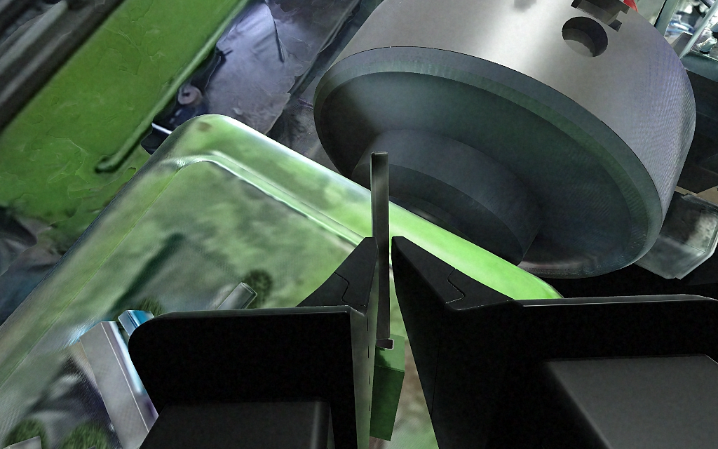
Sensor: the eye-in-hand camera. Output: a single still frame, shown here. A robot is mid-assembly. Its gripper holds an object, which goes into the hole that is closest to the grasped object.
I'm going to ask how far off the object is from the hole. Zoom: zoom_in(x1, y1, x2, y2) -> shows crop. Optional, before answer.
zoom_in(330, 270, 450, 390)
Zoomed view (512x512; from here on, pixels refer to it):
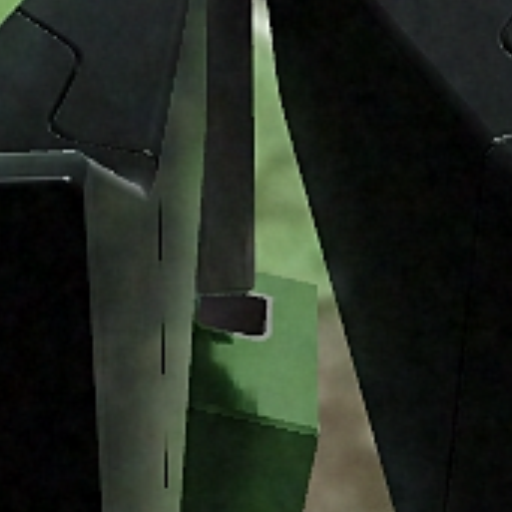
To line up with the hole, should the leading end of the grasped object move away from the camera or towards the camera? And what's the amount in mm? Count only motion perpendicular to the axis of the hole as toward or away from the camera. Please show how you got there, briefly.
Leading end at (222, 281), hole at (232, 311)
Gap along the axis ≈ 5.5 mm
Pushed straight in, it lands at (213, 330)
Its miss has a component of 23.4 px towards the camera
Scale that way ≈ 6.18 px/mm
Offset = 23.4 / 6.18 = 3.8 mm
=> 3.8 mm away
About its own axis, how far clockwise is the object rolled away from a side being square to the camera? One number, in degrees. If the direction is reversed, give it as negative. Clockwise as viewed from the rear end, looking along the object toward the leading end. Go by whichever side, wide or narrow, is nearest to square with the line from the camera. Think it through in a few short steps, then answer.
Across its leading end, its midline runs from (191, 283) to (253, 279)
Square to the camera, that would run from (191, 280) to (253, 281)
So it's rolled about 7° counterclockwise
=> -7
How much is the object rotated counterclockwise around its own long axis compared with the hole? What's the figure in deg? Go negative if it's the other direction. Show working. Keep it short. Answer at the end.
Across its leading end, its midline runs from (191, 283) to (253, 279)
Matched to the hole, that would run from (191, 279) to (253, 283)
So it's rolled about 12° counterclockwise
=> 12
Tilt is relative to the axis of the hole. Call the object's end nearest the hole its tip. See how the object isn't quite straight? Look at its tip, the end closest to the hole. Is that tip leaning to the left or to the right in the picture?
Right
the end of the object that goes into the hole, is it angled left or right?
right
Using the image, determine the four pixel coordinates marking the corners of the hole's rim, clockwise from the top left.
(202, 284), (267, 298), (265, 339), (196, 324)
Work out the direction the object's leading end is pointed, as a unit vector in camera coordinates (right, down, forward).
[0.03, 0.97, 0.24]
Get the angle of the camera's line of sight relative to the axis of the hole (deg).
56
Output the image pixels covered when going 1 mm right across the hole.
10.1
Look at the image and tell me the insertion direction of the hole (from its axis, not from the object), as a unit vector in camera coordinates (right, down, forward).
[-0.14, 0.96, 0.23]
